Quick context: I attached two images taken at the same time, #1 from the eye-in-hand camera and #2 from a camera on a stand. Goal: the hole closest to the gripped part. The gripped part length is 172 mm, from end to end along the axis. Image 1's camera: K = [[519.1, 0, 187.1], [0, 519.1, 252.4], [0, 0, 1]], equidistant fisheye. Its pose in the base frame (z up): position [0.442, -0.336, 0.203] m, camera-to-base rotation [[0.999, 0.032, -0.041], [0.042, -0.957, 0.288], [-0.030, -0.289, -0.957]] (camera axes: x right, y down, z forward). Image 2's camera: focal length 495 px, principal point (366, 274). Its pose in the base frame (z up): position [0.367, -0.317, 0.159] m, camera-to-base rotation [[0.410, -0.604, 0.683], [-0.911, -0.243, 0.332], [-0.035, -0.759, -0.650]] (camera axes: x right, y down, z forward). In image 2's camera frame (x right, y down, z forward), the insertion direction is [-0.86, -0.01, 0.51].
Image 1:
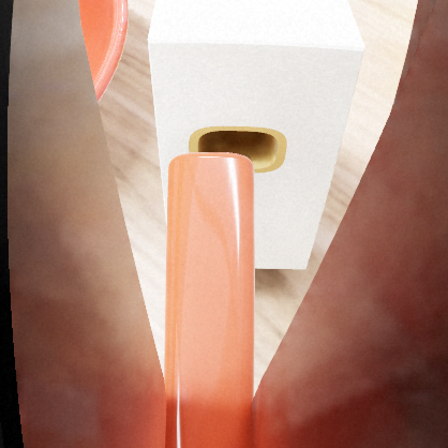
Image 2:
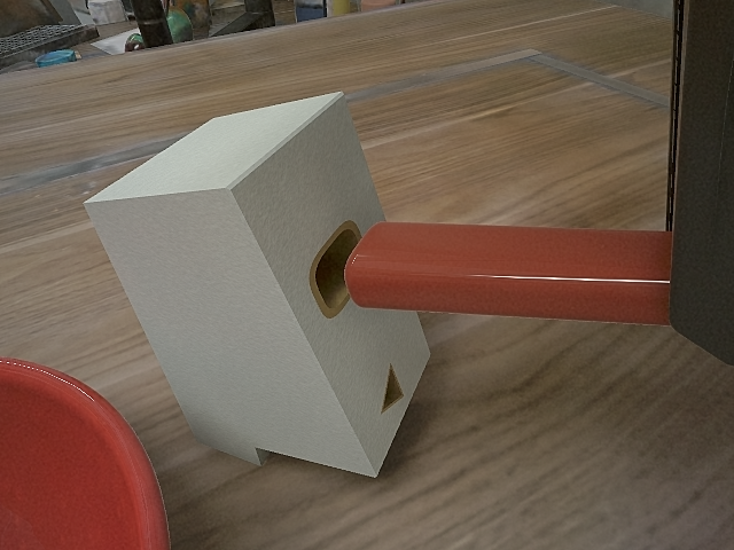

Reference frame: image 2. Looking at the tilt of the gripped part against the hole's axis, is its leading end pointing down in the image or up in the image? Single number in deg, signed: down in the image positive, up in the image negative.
-2.8
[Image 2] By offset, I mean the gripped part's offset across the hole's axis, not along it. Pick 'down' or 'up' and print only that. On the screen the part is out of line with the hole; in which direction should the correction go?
down
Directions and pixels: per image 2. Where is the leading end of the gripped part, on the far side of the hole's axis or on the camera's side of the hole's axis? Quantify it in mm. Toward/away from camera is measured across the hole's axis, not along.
9 mm to the camera's side
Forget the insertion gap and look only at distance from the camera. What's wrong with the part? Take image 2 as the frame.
Too close to the camera.
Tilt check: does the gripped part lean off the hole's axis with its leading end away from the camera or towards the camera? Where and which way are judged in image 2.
towards
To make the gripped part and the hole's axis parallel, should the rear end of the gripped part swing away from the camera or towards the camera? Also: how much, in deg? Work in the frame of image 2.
3.4° towards
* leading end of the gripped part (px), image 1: (211, 162)
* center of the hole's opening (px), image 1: (237, 150)
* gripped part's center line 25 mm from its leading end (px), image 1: (210, 253)
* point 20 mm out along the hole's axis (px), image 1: (238, 209)
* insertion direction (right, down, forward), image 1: [0.05, -0.83, 0.55]
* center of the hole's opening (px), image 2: (341, 267)
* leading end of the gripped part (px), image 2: (358, 263)
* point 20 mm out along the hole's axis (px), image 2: (414, 268)
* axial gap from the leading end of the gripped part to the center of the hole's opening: 11 mm
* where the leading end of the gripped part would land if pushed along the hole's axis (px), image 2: (318, 263)
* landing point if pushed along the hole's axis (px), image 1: (211, 131)
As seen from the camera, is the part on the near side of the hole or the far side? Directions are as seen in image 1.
near
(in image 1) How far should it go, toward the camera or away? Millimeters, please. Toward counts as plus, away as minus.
-7 mm
